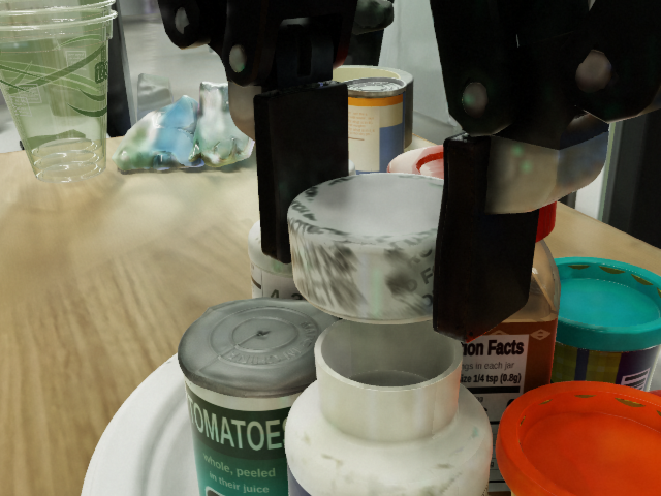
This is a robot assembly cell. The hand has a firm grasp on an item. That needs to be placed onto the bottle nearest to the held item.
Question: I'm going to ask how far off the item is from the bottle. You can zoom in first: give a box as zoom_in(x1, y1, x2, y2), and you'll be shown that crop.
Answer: zoom_in(200, 120, 540, 460)
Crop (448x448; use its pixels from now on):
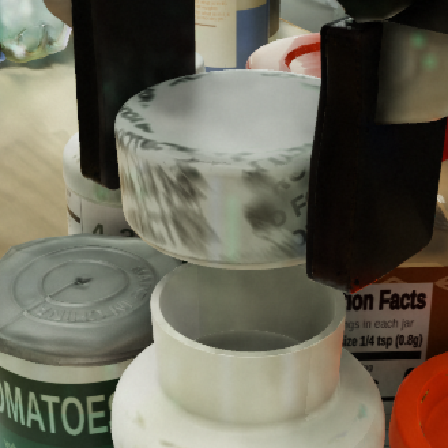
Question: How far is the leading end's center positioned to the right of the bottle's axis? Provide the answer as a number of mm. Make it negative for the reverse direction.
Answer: -0.3
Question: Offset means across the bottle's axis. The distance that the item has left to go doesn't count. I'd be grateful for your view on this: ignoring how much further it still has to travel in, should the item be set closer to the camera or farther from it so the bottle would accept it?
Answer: closer
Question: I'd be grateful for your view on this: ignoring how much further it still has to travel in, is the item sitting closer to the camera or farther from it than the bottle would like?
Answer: farther
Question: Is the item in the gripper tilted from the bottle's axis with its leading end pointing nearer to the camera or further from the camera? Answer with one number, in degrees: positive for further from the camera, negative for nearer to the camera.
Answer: 1
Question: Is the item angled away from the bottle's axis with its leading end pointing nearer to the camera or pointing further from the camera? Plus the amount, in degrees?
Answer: 1° further
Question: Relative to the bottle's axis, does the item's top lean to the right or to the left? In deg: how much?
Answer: 1° left
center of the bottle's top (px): (247, 299)
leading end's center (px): (245, 211)
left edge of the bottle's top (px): (149, 297)
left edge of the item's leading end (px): (124, 211)
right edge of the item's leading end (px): (369, 211)
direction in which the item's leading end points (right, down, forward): [0.04, 0.90, 0.43]
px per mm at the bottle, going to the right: 6.3
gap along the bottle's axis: 14.4 mm
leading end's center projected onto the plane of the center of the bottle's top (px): (245, 290)
